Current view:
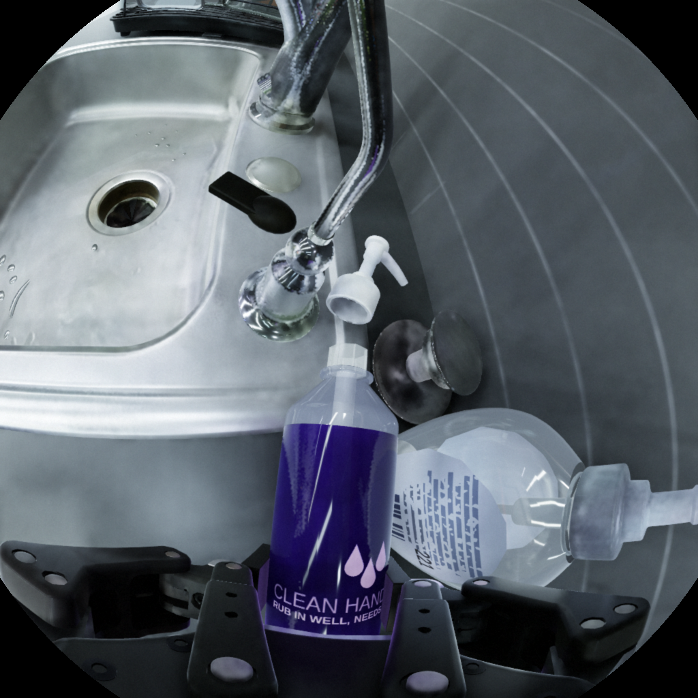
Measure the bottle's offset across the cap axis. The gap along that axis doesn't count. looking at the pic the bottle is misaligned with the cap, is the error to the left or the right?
to the right

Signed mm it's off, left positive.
-8 mm

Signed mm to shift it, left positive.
8 mm

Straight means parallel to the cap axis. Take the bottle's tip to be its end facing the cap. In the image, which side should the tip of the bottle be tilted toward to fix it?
Right

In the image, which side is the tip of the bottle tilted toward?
Left

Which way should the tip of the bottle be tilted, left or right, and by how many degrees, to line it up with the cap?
Right, 15 degrees
